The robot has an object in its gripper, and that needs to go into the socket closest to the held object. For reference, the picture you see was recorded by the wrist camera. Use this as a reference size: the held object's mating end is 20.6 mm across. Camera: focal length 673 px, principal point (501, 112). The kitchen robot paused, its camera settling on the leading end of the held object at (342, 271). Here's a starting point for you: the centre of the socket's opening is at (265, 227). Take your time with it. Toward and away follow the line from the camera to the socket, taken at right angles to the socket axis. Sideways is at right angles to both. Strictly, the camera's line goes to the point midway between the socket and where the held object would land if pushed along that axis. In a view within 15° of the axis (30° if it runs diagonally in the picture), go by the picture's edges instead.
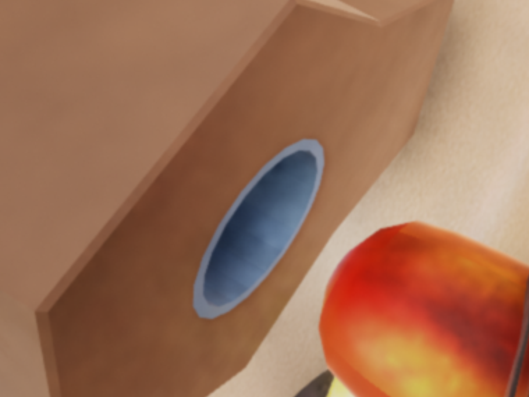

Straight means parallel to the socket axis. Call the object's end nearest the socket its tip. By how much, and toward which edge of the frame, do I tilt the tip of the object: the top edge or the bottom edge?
2° toward the bottom edge

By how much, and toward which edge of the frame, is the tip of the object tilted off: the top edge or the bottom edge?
2° toward the top edge

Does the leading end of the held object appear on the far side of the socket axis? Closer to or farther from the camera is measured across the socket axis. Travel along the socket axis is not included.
No

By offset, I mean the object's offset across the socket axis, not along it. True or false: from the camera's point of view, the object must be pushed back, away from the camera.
True

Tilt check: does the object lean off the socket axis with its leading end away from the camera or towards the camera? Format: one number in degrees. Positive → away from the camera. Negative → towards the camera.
3

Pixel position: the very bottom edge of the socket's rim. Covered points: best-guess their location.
(213, 306)

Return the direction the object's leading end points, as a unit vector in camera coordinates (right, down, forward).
[-0.87, -0.46, 0.19]

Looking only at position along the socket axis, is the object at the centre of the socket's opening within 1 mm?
No

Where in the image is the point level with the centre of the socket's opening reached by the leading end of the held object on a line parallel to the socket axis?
(223, 204)
